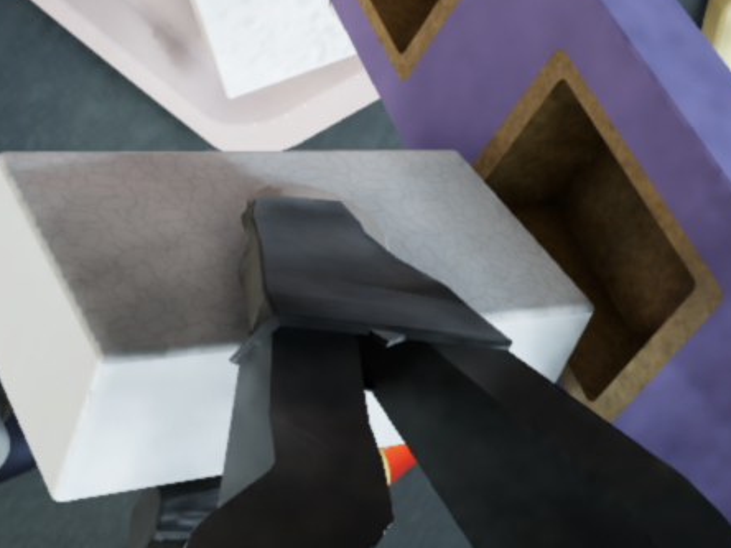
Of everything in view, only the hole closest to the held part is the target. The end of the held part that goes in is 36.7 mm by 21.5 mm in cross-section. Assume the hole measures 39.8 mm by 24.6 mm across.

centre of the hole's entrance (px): [576, 234]
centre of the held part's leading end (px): [495, 280]
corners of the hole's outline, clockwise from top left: [562, 75], [698, 285], [590, 405], [475, 193]
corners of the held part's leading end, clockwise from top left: [457, 146], [600, 307], [536, 424], [407, 258]
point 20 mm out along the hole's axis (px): [465, 222]
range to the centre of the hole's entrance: 19.5 cm
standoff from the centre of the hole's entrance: 3.0 mm
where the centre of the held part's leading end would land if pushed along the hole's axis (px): [511, 281]
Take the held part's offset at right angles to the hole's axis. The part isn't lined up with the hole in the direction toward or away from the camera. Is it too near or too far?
Too far
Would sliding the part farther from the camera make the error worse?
Yes
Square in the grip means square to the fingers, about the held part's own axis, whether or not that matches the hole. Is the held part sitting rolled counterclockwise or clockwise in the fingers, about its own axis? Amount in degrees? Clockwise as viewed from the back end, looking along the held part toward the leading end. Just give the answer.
7° counterclockwise
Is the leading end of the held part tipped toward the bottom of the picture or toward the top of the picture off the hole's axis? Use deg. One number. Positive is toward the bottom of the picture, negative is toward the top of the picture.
-7
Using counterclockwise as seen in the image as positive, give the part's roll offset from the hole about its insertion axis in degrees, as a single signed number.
9
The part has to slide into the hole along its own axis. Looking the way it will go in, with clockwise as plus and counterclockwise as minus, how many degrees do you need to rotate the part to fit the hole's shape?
+9°
